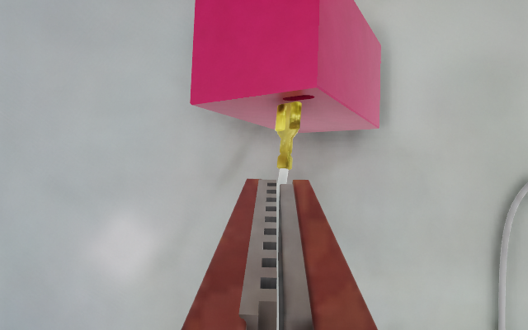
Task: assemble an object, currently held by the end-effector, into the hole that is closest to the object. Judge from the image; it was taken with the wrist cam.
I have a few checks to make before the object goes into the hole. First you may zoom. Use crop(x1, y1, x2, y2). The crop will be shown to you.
crop(200, 60, 340, 200)
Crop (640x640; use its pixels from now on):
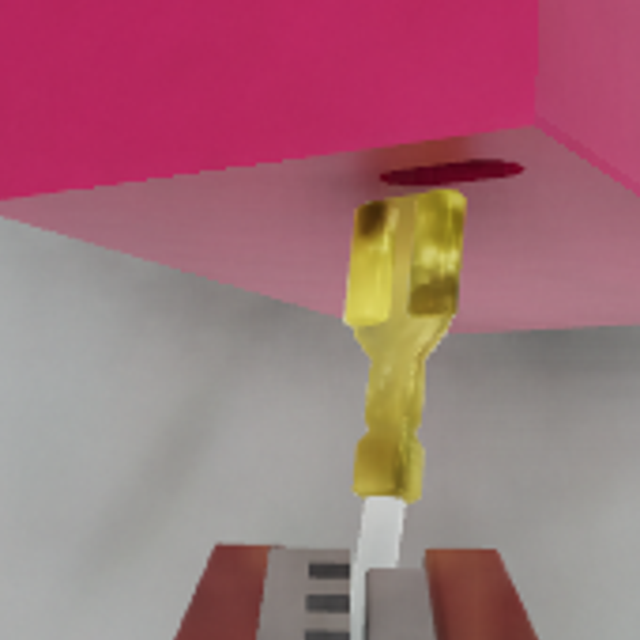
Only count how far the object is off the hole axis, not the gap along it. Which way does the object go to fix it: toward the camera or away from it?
Toward the camera, 3.3 mm.
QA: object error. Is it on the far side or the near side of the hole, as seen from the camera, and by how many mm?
Far side, 3.3 mm
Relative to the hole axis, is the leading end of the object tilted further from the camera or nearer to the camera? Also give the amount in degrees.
Further, 11 deg
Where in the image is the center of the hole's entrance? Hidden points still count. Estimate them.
(450, 173)
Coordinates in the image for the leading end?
(409, 194)
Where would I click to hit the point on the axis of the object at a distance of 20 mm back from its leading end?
(395, 527)
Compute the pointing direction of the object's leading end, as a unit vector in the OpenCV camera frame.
[0.06, -0.97, 0.24]
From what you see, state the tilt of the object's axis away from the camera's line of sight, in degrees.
65 deg
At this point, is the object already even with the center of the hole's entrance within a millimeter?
Yes
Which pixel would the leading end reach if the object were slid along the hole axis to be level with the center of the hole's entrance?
(410, 187)
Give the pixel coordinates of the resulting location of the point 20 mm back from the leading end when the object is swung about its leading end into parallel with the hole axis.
(397, 535)
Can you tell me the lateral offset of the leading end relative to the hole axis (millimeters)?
4.0 mm
